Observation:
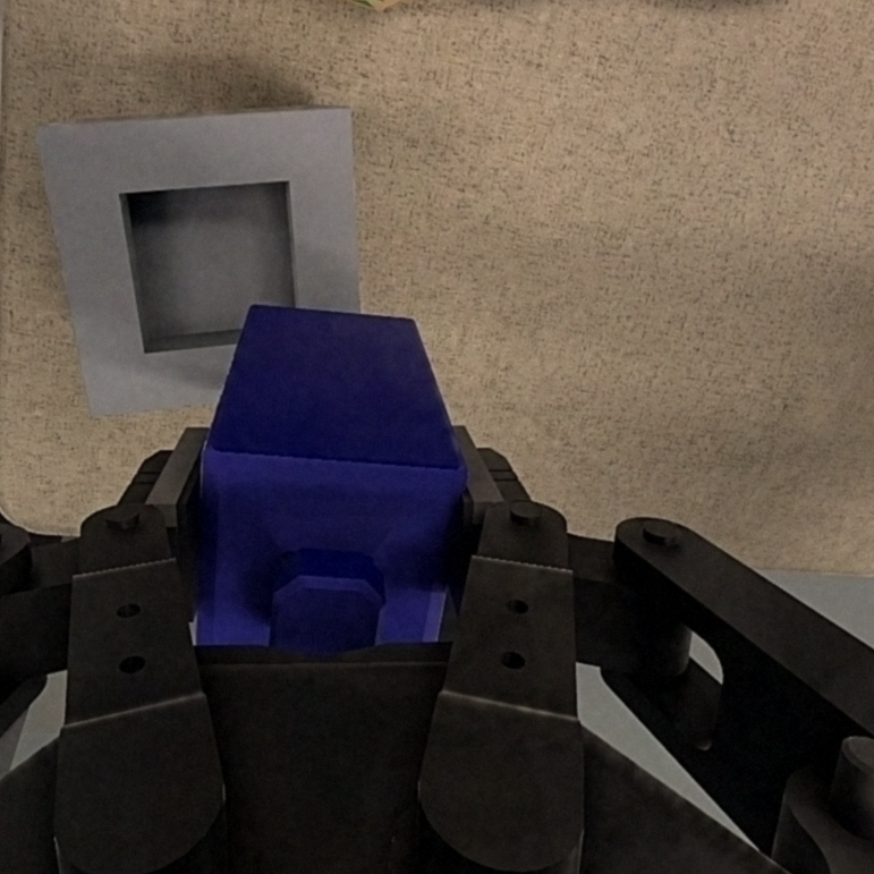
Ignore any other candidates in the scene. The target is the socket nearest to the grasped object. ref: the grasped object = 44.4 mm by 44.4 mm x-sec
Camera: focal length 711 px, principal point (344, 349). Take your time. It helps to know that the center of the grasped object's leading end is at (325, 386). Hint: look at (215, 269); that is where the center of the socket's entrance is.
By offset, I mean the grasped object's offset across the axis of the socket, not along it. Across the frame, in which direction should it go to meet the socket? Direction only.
left
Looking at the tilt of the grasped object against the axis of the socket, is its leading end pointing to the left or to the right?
right
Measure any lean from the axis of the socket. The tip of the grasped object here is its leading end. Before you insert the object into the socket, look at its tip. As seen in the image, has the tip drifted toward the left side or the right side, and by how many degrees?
The right side, 8.2 degrees
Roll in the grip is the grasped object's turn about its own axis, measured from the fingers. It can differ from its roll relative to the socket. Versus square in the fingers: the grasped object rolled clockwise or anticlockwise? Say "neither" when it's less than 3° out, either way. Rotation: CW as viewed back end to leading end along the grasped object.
clockwise
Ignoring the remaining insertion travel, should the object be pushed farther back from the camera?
No.
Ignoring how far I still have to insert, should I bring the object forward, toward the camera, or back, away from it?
I should bring it forward.
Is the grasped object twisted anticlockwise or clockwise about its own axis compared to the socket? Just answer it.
clockwise
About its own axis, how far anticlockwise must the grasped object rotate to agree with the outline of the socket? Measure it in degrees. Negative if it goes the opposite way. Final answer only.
8.8
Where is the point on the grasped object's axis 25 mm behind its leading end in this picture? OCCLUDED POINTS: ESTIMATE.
(325, 428)
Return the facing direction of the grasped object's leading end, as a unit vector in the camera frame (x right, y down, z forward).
[-0.02, -0.36, 0.93]
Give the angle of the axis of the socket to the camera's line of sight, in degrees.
13.1
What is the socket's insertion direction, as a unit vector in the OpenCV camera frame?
[-0.16, -0.33, 0.93]
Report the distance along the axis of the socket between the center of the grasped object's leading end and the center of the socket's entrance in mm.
Hard to tell from nearly end-on: about 21 to 44 mm. A side view would help.
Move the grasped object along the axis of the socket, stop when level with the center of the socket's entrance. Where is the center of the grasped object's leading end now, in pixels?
(310, 345)
